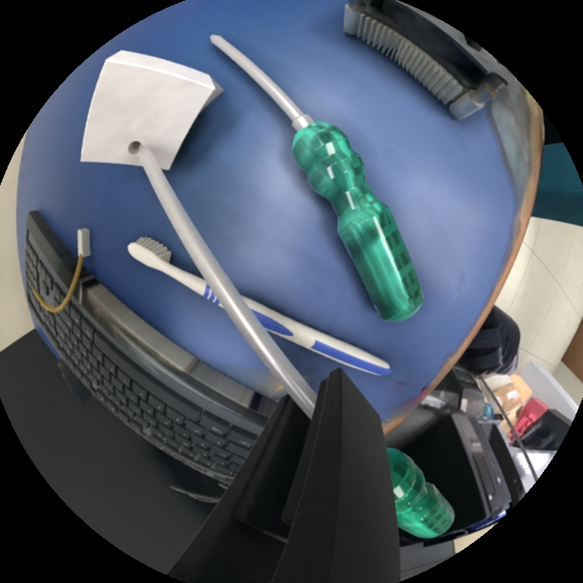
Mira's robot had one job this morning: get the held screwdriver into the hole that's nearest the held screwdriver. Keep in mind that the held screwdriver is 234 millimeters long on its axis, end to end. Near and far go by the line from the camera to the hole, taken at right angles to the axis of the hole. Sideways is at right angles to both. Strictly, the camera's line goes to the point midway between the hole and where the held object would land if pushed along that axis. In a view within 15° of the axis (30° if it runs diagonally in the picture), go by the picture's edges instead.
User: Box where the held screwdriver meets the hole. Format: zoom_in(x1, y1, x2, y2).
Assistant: zoom_in(80, 100, 180, 200)
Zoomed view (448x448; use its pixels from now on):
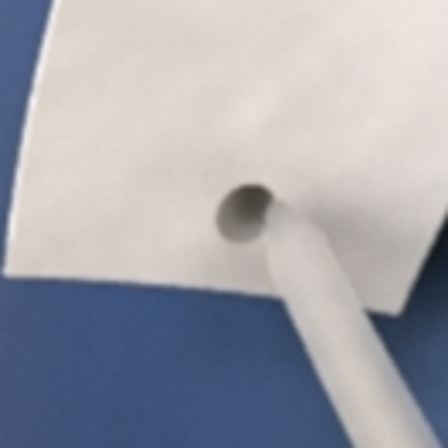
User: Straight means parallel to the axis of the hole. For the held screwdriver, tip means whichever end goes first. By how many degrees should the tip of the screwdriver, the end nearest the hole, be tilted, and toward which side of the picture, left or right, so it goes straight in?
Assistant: 18° to the right
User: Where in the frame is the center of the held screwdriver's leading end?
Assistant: (274, 208)
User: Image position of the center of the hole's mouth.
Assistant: (246, 213)
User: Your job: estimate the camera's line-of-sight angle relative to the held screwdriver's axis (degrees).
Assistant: 31
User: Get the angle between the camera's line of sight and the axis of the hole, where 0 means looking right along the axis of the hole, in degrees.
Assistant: 31
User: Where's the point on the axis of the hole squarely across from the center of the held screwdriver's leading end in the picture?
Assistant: (244, 221)
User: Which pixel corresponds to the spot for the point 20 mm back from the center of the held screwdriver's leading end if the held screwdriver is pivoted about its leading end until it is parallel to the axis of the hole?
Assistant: (257, 323)
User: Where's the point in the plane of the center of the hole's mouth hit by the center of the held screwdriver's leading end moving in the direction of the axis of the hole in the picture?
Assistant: (276, 200)
